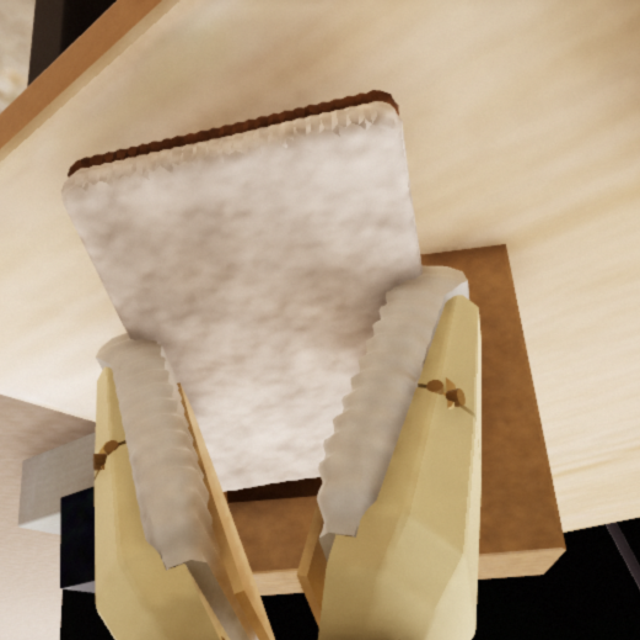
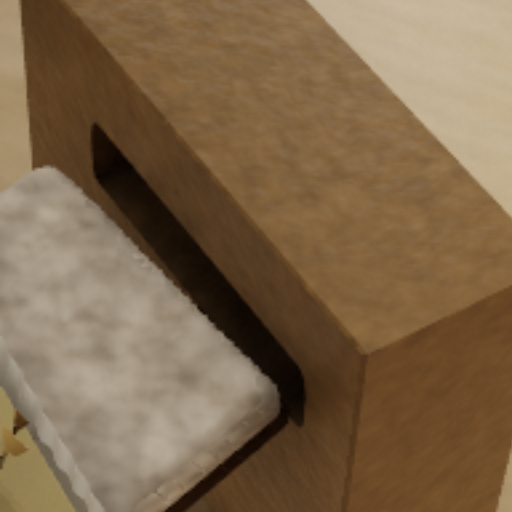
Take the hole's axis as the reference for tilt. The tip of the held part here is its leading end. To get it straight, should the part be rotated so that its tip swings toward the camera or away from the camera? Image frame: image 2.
Away from the camera
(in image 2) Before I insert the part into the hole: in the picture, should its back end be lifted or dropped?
Lifted
